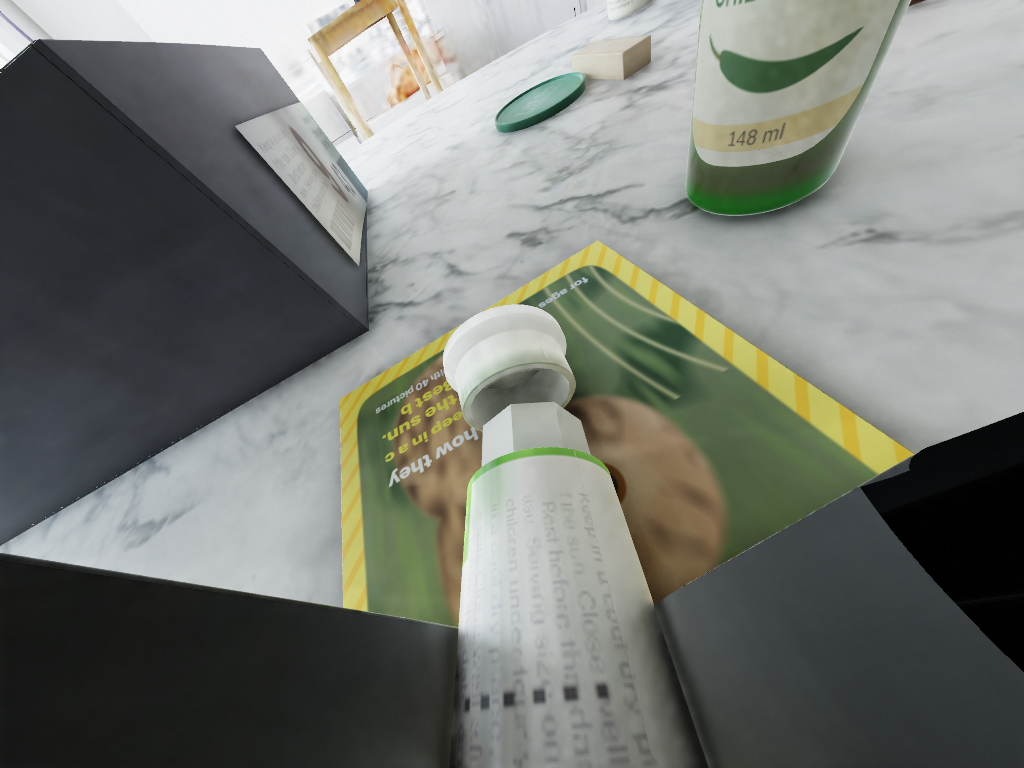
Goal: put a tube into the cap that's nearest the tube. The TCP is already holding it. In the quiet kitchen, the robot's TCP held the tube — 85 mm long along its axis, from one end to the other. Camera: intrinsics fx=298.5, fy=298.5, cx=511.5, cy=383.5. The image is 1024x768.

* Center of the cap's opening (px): (520, 402)
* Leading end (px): (531, 435)
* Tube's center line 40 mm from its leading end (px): (561, 666)
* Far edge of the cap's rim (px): (528, 425)
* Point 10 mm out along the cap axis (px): (532, 438)
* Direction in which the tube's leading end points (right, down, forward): [-0.05, -0.66, 0.75]
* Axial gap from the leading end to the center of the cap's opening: 8 mm
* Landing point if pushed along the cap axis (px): (522, 407)
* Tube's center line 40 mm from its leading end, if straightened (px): (606, 655)
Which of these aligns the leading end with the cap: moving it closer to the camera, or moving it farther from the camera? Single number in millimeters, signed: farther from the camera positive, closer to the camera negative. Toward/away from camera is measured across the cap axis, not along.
-2
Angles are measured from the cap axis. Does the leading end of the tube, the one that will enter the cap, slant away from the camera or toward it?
away
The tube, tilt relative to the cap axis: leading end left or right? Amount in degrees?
Right, 9°
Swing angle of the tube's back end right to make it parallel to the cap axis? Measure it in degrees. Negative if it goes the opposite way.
9
